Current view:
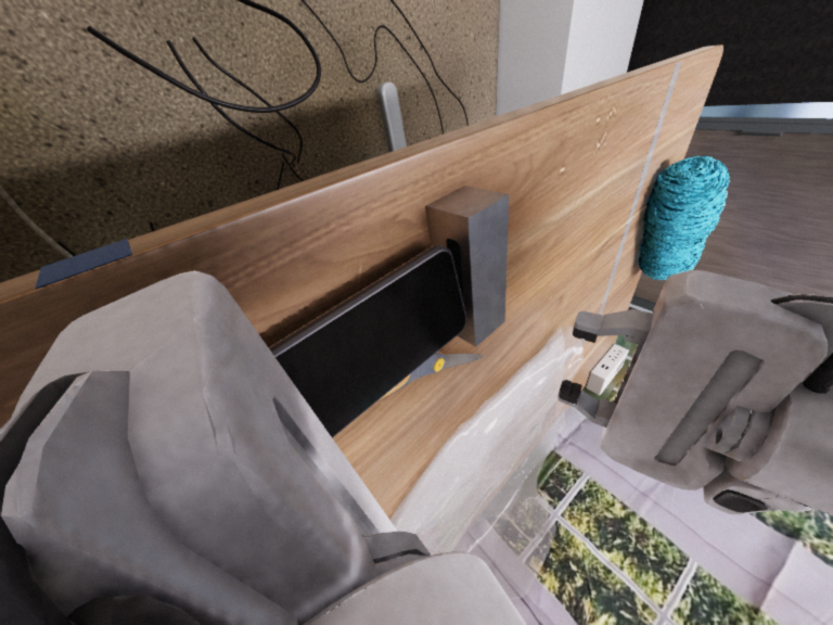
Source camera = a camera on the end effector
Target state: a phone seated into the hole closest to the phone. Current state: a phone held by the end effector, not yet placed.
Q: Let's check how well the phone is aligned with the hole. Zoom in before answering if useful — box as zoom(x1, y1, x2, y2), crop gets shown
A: zoom(270, 200, 520, 450)
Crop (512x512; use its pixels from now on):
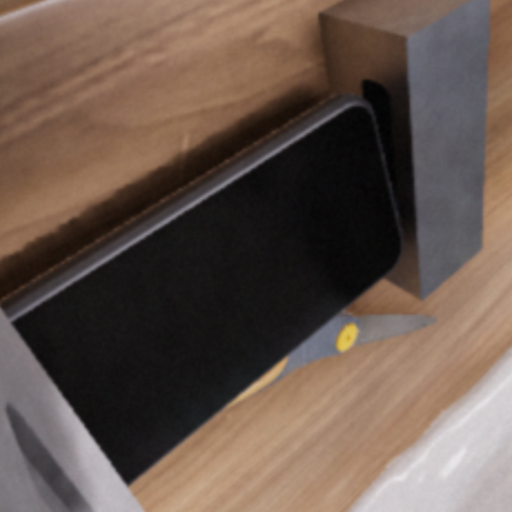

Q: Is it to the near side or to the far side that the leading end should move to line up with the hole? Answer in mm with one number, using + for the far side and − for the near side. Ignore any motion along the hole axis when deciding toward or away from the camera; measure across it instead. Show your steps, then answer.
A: Leading end at (383, 176), hole at (383, 176)
Gap along the axis ≈ 1.9 mm
Pushed straight in, it lands at (387, 173)
Its miss has a component of 5.1 px to the near side
Scale that way ≈ 1.54 px/mm
Offset = 5.1 / 1.54 = 3.3 mm
Final answer: 3.3

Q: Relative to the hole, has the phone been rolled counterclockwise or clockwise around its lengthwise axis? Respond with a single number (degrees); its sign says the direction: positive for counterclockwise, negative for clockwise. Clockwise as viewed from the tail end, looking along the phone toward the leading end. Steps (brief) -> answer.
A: Across its leading end, its midline runs from (365, 98) to (399, 243)
Matched to the hole, that would run from (375, 101) to (390, 238)
So it's rolled about 9° counterclockwise
Final answer: 9

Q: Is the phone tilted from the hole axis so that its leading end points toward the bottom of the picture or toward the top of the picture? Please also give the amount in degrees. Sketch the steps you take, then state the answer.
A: Leading end at (383, 176)
50 mm back along its center line: (282, 249)
If it were straight, that would be at (282, 248)
The difference has a component of 0.9 px toward the bottom of the picture
At about 2.97 px/mm, that's 0.9 / 2.97 = 0.3 mm
Its tail end leans asin(0.3 / 50) = 0° that way
Final answer: 0 degrees

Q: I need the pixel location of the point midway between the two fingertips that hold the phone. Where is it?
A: (32, 420)

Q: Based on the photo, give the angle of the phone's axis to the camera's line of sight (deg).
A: 56 degrees

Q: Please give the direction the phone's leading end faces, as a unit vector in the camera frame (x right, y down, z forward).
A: [0.74, -0.53, 0.42]
